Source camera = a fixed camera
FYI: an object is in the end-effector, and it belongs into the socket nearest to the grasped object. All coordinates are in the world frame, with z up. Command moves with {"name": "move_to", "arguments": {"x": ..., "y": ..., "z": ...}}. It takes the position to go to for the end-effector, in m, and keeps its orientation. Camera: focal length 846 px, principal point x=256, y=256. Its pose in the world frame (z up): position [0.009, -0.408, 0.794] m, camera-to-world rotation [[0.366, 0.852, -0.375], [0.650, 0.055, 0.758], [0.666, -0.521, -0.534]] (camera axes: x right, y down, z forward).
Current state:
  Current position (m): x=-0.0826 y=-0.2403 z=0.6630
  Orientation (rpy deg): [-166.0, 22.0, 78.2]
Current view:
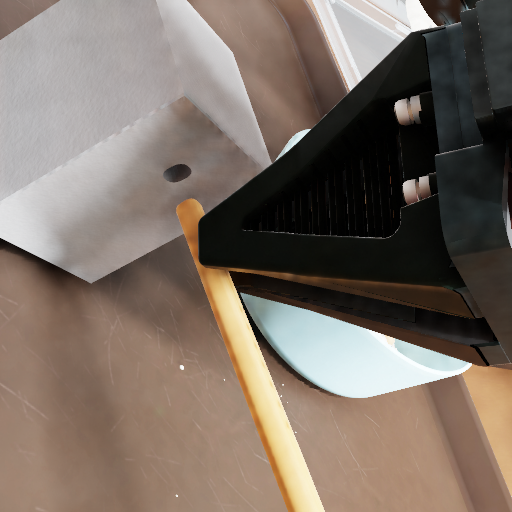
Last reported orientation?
[-166.0, 22.0, 78.2]

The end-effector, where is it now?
x=-0.0826 y=-0.2403 z=0.6630

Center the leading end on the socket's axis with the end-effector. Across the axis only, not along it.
{"name": "move_to", "arguments": {"x": -0.0826, "y": -0.2405, "z": 0.6627}}
